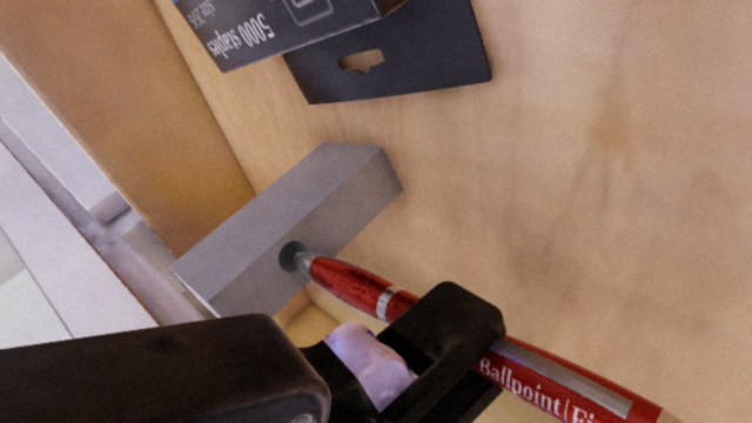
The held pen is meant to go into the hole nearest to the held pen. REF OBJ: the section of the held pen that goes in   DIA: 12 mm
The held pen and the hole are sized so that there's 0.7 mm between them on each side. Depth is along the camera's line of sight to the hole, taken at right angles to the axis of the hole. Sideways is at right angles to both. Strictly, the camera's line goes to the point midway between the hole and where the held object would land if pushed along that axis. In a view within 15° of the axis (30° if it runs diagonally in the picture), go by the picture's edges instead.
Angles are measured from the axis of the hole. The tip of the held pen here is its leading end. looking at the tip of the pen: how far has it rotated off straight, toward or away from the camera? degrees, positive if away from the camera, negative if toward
-3.8°

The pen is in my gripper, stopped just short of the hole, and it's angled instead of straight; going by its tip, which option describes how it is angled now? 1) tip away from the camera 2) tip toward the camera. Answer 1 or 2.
2
